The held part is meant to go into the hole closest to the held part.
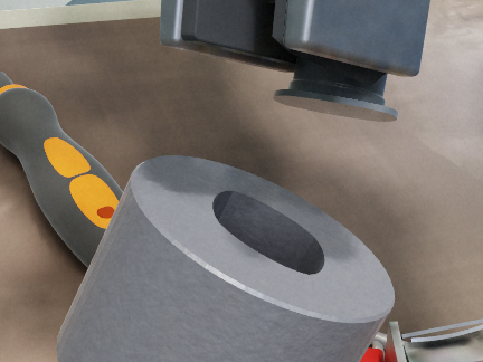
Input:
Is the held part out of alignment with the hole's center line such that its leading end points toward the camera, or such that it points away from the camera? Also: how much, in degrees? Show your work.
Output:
If it were straight, the held part would be seen about 78° from end-on
It's seen about 96° from end-on
Its back end leans 96 - 78 = 18° away from the camera, so its leading end points toward the camera
Final answer: 18° toward
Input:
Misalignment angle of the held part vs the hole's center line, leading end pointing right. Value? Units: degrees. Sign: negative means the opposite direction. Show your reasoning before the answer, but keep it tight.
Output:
Leading end at (334, 109)
10 mm back along its center line: (345, 50)
If it were straight, that would be at (362, 56)
The difference has a component of 18.1 px left
At about 6.05 px/mm, that's 18.1 / 6.05 = 3.0 mm
Its back end leans asin(3.0 / 10) = 17° that way, so its leading end points right
Final answer: +17
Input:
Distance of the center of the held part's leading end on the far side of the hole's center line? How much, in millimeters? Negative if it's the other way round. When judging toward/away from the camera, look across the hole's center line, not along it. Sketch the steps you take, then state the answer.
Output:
Leading end at (334, 109), hole at (269, 230)
Gap along the axis ≈ 24.6 mm
Pushed straight in, it lands at (269, 229)
Its miss has a component of 0.6 px away from the camera
Scale that way ≈ 2.03 px/mm
Offset = 0.6 / 2.03 = 0.3 mm
Final answer: +0.3
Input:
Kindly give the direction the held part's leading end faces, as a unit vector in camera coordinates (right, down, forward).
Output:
[-0.19, 0.98, 0.03]
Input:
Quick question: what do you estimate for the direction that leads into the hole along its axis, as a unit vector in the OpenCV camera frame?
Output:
[-0.46, 0.83, 0.32]
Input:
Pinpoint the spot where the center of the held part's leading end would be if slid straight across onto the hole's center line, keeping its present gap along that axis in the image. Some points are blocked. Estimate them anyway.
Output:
(333, 109)
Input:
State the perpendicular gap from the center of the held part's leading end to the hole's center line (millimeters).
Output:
0.3
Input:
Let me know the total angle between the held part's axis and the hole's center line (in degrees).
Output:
25
